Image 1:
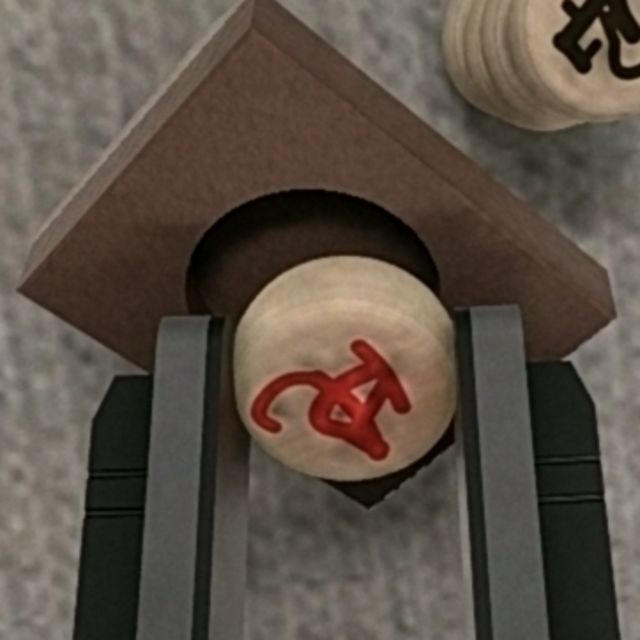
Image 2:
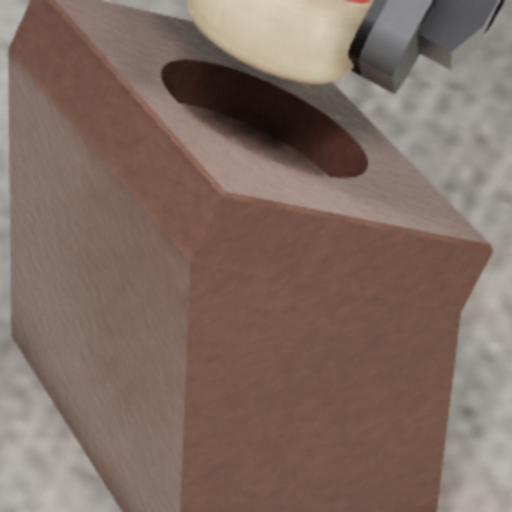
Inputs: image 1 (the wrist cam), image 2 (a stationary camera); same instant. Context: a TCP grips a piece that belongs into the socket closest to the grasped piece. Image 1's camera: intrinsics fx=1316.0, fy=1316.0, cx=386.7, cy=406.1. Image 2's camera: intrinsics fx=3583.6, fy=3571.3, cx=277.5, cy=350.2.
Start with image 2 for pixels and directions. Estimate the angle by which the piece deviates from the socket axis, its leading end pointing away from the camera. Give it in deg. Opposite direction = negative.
4.8

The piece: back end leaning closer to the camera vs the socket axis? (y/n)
Yes

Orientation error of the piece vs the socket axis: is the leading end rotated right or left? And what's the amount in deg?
Right, 1.0°

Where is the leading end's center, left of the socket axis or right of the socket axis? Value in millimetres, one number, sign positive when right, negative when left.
-5

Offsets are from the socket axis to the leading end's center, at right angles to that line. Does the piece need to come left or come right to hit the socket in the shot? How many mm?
Right, 5 mm

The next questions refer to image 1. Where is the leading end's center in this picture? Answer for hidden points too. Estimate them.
(347, 341)

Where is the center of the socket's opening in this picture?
(313, 298)

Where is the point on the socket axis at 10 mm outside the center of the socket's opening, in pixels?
(309, 351)

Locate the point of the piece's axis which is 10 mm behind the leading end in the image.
(345, 394)

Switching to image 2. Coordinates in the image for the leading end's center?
(265, 40)

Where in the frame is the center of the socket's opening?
(265, 118)

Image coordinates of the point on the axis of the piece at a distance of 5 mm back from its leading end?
(279, 8)

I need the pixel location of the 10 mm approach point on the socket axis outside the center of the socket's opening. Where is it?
(296, 53)

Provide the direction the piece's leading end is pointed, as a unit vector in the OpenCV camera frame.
[-0.39, 0.81, 0.44]

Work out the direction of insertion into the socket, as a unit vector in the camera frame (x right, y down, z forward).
[-0.42, 0.83, 0.36]

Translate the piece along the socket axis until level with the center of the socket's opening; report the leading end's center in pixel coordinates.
(233, 104)

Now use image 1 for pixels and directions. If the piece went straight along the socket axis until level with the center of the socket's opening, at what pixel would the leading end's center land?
(349, 289)
